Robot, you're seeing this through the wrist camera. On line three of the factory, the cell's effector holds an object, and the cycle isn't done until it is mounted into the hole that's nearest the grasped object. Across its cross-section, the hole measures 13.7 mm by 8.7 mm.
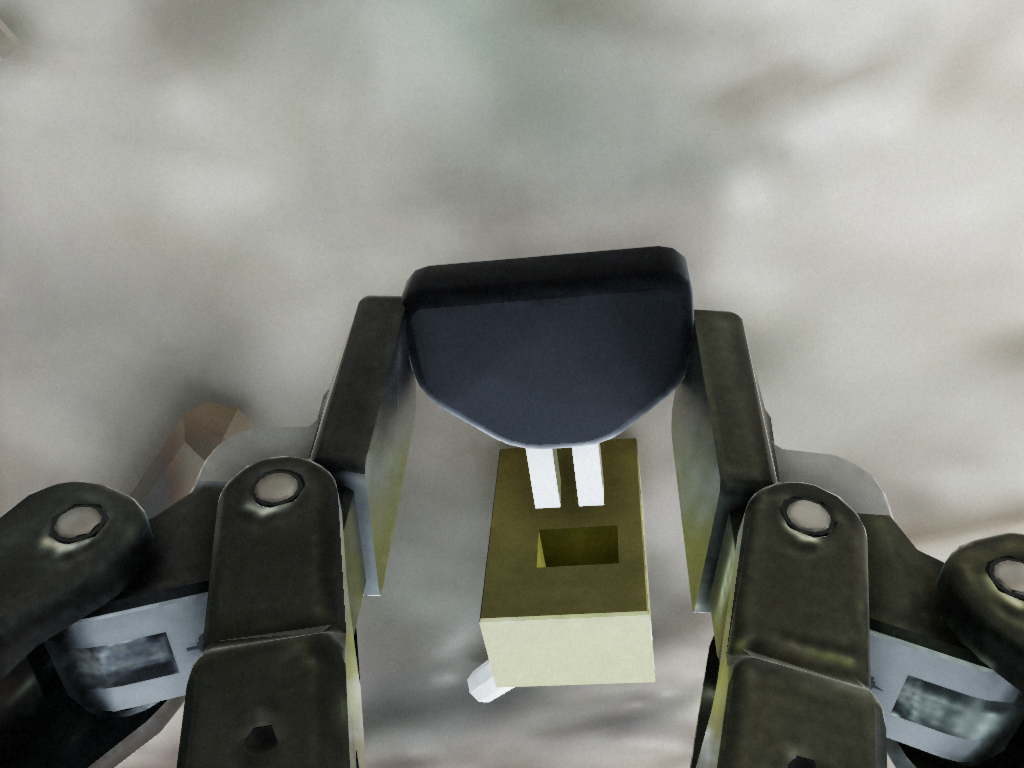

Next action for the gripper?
It's lined up and straight, so slide it straight in.
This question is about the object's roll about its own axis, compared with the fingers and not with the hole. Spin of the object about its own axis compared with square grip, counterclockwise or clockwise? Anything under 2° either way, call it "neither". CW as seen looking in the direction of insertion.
neither
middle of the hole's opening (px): x=577, y=546
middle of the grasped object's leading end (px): x=569, y=493
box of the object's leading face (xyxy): [535, 479, 604, 508]
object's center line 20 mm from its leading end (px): x=557, y=396
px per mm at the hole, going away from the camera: 4.3
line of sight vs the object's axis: 46.7°
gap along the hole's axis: 12.3 mm
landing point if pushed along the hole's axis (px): x=578, y=546
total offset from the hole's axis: 0.1 mm
